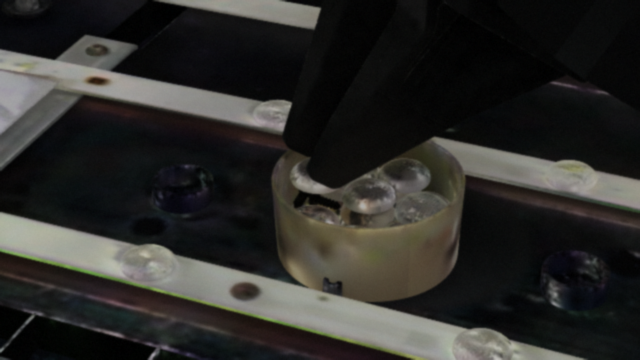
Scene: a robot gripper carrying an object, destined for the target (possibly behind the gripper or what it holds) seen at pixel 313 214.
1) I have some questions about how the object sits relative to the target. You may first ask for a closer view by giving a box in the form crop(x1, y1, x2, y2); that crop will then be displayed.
crop(250, 140, 350, 240)
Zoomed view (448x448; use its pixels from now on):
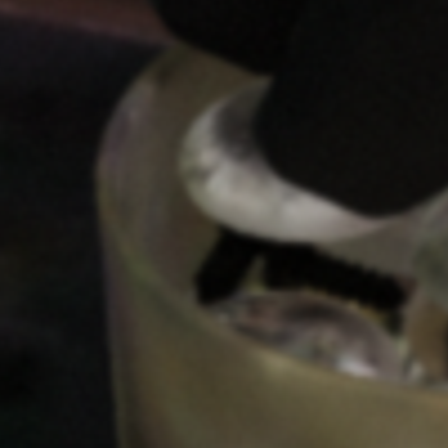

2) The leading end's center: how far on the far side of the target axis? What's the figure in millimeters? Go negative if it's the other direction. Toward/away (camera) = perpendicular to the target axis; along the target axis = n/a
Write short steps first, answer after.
Leading end at [305, 175], target at [284, 332]
Gap along the axis ≈ 10.6 mm
Pushed straight on, it lands at [303, 317]
Its miss has a component of 15.2 px to the far side
Scale that way ≈ 8.68 px/mm
Offset = 15.2 / 8.68 = 1.8 mm
=> 1.8

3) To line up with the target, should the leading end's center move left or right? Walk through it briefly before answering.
Leading end at [305, 175], target at [284, 332]
Gap along the axis ≈ 10.6 mm
Pushed straight on, it lands at [303, 317]
Its miss has a component of 19.5 px right
Scale that way ≈ 15.81 px/mm
Offset = 19.5 / 15.81 = 1.2 mm
=> left

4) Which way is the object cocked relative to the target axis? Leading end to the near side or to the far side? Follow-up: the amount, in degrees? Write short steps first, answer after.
If it were straight, the object would be seen about 58° from end-on
It's seen about 57° from end-on
Its top leans 58 - 57 = 1° to the near side, so its leading end points to the far side
=> far side, 1 deg

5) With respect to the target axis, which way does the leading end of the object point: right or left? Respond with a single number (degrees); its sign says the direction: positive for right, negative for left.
0

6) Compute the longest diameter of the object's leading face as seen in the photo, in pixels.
251 px

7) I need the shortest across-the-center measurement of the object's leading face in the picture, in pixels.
135 px

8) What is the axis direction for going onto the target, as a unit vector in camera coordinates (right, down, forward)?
[-0.01, 0.85, 0.53]

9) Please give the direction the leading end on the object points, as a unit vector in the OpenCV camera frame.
[0.00, 0.84, 0.54]

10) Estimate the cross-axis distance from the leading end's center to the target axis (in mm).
2.1 mm
